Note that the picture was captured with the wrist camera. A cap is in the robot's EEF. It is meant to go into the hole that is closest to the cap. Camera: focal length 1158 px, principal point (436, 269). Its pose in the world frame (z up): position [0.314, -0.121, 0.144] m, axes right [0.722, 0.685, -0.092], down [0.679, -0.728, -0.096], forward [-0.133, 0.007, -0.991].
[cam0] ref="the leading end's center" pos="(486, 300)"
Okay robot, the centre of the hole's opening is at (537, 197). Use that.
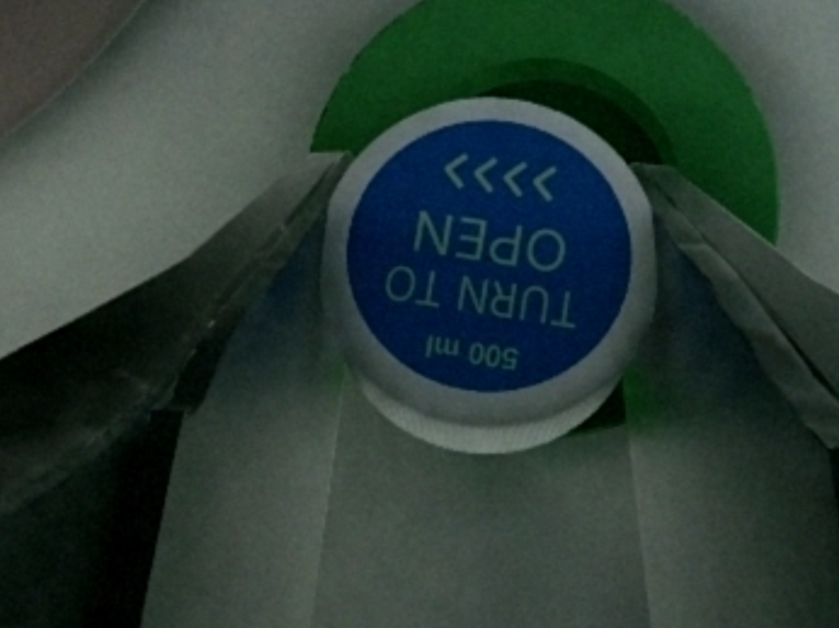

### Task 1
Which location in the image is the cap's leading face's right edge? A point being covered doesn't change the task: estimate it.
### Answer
(639, 301)

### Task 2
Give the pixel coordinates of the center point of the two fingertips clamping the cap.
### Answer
(487, 139)

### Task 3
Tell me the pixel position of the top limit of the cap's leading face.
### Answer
(485, 157)

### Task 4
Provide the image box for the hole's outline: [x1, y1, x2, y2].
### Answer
[395, 58, 682, 341]

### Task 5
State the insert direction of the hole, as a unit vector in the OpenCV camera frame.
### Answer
[0.09, 0.10, 0.99]

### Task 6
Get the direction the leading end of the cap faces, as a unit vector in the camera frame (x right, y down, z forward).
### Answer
[0.03, 0.28, 0.96]

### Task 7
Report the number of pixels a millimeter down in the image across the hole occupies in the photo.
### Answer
8.8

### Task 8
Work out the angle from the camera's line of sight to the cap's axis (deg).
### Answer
14.8

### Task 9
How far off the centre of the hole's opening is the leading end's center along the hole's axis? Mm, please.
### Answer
Can't tell exactly when looking along the axis: roughly 12 to 26 mm. A look from the side would help.

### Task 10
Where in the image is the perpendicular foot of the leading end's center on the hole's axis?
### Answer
(536, 175)

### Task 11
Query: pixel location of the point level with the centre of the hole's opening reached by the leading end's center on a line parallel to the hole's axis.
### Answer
(492, 309)

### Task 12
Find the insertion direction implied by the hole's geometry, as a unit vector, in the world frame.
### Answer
[0.00, 0.00, -1.00]

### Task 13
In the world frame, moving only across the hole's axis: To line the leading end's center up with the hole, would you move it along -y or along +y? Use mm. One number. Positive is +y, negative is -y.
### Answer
+13

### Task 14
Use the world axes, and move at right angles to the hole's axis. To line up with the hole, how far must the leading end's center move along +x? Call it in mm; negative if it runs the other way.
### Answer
-5

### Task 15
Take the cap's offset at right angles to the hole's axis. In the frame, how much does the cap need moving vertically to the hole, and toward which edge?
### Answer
12 mm, toward the top edge

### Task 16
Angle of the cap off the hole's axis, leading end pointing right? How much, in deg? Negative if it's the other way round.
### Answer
-3.6

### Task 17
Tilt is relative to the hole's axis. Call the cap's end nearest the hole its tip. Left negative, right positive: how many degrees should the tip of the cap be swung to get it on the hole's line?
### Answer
3.6°

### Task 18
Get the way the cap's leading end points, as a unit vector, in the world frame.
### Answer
[0.08, -0.18, -0.98]

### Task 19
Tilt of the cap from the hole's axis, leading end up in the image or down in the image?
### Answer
Down

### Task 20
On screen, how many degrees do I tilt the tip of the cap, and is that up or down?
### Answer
10.8°, up

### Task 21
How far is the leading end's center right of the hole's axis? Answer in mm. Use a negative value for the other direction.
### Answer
-5

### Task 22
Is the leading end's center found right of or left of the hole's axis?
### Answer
Left
